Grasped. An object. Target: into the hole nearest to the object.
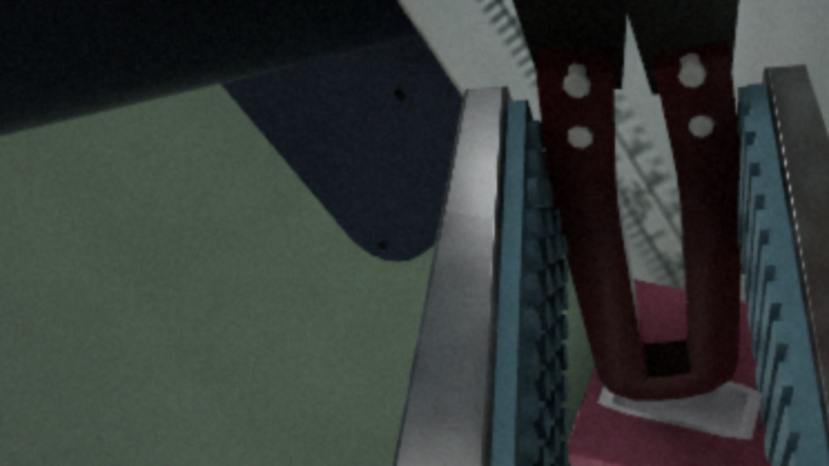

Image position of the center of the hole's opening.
[680, 397]
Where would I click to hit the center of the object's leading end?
[670, 382]
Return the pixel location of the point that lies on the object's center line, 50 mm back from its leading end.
[646, 175]
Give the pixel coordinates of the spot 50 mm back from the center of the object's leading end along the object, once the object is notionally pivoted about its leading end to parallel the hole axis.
[649, 215]
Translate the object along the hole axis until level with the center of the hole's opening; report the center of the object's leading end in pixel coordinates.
[672, 397]
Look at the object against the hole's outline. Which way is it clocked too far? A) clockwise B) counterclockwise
B
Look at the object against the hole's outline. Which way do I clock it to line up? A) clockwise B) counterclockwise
A
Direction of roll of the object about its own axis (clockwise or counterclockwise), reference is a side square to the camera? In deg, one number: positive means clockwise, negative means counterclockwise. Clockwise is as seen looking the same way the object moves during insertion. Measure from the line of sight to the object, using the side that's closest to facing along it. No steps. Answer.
1
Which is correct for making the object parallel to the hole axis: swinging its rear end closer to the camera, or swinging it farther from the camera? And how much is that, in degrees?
Closer, 8°
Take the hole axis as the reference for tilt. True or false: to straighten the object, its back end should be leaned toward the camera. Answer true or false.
true
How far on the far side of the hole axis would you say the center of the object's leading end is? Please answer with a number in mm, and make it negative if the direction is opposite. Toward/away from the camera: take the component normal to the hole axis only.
0
